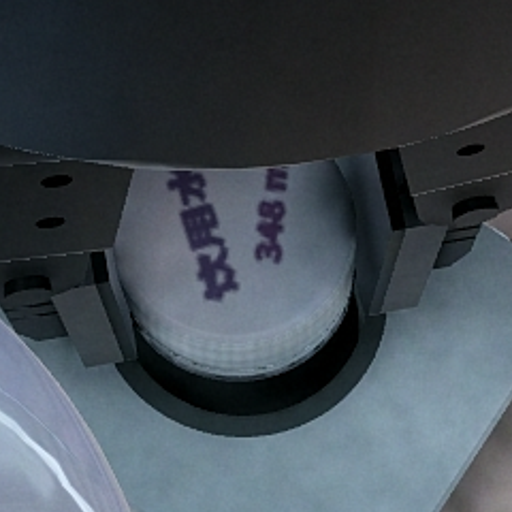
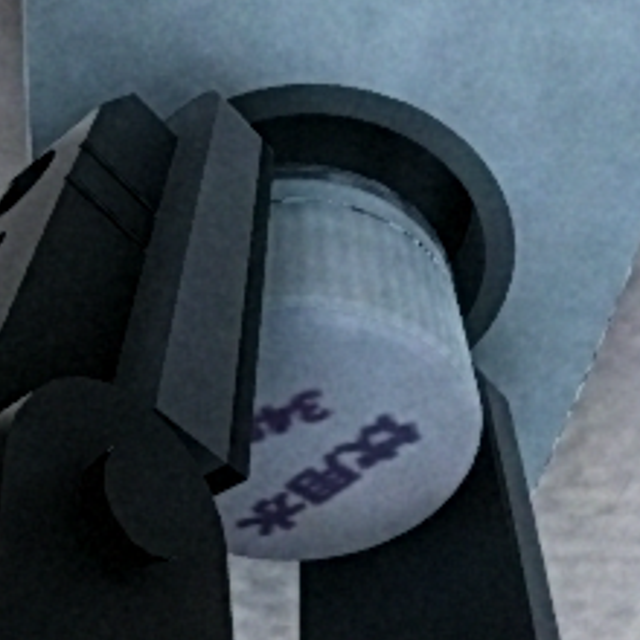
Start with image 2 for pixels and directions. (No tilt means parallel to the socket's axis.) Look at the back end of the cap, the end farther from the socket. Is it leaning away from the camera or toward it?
Toward it
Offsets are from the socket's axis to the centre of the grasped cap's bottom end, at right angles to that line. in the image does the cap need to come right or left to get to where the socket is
right
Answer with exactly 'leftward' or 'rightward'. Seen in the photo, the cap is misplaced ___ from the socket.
leftward
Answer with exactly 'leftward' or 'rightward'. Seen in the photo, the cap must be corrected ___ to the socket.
rightward
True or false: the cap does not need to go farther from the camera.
True
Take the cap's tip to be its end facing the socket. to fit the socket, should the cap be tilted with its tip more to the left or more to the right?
right
